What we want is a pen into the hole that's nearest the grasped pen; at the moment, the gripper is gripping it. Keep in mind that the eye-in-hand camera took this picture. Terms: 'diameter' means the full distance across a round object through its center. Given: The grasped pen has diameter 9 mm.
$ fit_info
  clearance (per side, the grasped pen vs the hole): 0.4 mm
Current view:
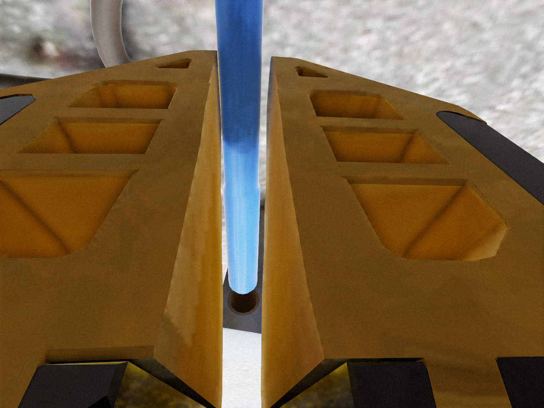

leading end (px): (243, 284)
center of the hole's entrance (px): (243, 300)
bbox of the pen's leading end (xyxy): [229, 273, 256, 296]
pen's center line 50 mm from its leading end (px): (241, 159)
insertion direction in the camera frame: [-0.04, 0.68, 0.73]
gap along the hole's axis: 17.9 mm
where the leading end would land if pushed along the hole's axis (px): (243, 310)
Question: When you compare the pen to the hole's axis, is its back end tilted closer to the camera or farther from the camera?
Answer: farther
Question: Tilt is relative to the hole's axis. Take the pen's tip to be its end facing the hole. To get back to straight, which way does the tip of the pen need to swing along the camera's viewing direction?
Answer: Away from the camera
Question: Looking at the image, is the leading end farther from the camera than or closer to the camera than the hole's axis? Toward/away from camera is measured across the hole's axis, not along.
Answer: closer
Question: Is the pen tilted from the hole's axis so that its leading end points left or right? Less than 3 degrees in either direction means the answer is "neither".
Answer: neither
